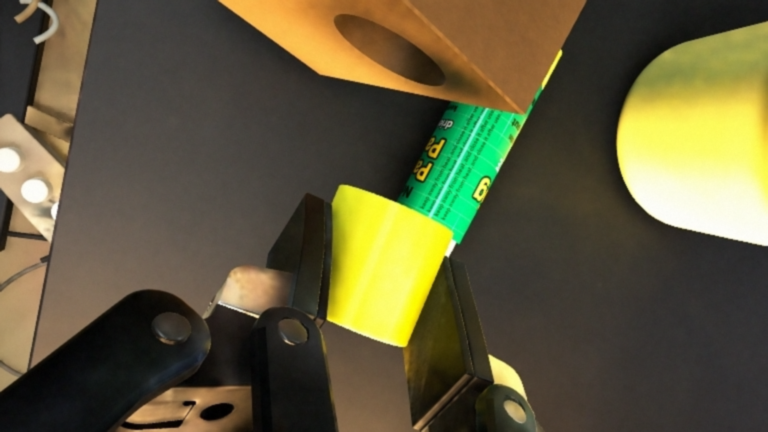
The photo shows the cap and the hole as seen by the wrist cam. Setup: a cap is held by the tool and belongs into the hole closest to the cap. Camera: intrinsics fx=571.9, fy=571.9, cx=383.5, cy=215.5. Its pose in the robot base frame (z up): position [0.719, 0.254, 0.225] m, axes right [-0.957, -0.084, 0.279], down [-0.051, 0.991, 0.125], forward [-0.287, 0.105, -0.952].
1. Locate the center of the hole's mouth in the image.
[389, 52]
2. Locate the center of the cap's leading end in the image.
[396, 209]
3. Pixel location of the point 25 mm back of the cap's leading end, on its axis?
[356, 305]
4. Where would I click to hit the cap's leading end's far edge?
[390, 213]
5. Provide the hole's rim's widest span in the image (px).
128 px
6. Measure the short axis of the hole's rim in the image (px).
36 px
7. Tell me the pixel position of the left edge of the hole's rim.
[333, 20]
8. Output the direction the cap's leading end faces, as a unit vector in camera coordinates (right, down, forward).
[0.39, -0.92, 0.08]
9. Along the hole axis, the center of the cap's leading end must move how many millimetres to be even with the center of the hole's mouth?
35.6 mm
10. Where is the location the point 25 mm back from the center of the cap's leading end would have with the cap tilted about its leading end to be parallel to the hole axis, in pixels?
[347, 300]
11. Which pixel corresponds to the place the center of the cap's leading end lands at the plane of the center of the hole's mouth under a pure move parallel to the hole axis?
[465, 82]
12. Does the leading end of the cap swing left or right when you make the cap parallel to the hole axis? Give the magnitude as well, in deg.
right, 5.1°
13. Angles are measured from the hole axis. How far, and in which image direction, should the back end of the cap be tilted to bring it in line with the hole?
5.1° to the left
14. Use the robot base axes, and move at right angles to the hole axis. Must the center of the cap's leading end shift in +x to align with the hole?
yes
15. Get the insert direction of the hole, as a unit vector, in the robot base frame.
[-0.42, -0.91, 0.00]
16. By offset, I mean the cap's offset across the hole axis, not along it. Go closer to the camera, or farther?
Farther.
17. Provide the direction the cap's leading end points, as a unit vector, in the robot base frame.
[-0.35, -0.93, -0.08]
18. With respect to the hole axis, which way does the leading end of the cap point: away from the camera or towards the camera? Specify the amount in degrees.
away, 3.7°
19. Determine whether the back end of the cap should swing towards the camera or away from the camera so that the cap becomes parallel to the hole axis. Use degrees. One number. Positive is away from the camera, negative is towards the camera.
3.7
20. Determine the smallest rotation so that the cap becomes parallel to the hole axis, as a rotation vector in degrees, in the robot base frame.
[-4, 2, -4]
